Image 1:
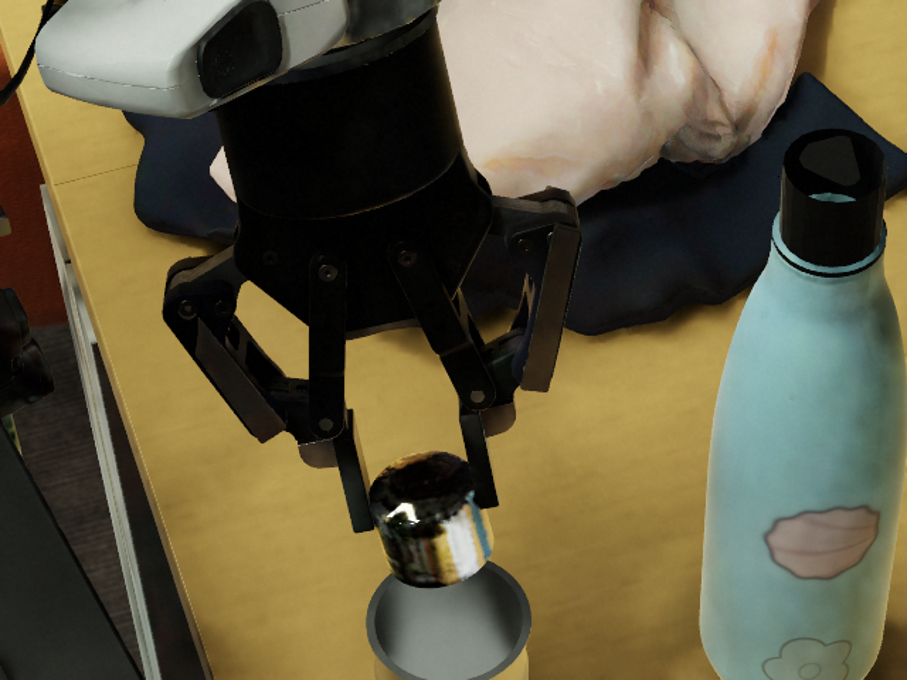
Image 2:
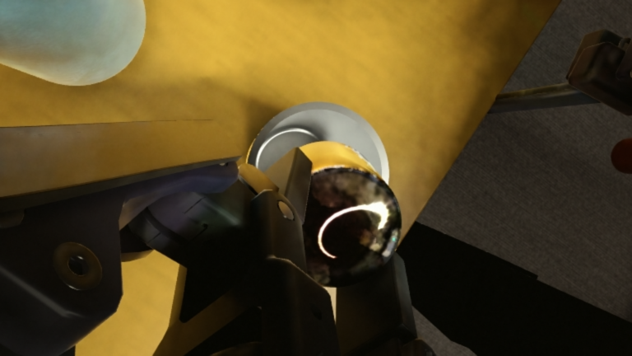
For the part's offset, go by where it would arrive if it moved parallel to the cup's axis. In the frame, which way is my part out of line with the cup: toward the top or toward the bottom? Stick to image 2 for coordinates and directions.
bottom

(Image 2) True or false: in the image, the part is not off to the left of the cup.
False

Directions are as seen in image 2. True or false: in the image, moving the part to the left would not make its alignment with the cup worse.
False

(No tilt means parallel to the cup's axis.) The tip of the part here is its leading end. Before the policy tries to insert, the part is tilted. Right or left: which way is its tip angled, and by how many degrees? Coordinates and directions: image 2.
Right, 2.1 degrees

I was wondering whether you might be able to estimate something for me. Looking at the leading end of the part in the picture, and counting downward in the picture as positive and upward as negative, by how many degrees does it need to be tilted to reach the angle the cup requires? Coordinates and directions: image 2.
+15.4°

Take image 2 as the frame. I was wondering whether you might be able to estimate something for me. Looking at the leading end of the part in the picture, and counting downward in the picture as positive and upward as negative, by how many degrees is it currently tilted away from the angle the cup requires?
-15.4°
